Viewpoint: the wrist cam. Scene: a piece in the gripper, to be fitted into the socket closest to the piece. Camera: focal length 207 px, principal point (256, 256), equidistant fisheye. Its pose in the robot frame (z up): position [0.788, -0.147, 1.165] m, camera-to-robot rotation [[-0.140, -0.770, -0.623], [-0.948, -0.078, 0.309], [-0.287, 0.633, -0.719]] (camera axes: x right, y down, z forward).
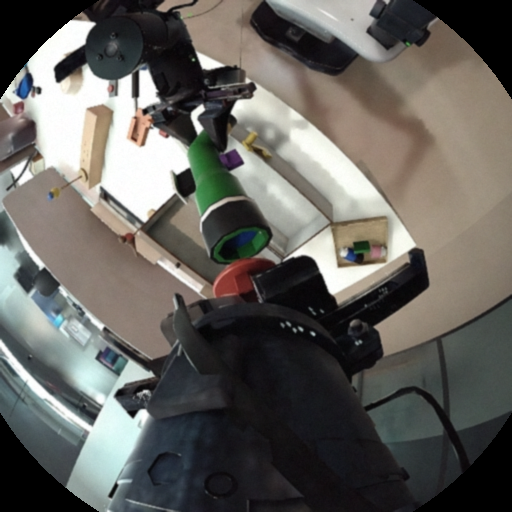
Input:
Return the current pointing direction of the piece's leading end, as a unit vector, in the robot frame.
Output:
[0.15, 0.54, -0.83]
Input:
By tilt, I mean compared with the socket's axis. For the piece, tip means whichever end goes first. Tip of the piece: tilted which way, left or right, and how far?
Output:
2° to the right
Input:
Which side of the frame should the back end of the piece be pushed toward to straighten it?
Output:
Right
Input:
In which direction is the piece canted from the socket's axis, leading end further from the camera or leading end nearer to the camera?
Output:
further
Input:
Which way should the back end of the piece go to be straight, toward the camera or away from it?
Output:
Away from the camera, by 17°.
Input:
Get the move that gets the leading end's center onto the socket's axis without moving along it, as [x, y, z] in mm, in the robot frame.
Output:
[1.1, -6.0, -4.0]
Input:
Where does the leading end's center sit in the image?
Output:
(244, 273)
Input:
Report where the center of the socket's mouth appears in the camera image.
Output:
(241, 246)
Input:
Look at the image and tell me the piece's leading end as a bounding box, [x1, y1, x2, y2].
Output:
[221, 256, 267, 288]
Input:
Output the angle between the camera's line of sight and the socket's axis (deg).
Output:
61
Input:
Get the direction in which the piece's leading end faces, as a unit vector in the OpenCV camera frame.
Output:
[-0.30, -0.68, 0.67]
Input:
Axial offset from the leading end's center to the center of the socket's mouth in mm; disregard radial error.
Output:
25.1 mm
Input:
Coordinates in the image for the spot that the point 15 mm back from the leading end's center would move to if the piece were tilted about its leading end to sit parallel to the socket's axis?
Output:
(251, 289)
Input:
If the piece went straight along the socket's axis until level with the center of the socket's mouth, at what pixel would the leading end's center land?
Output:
(234, 250)
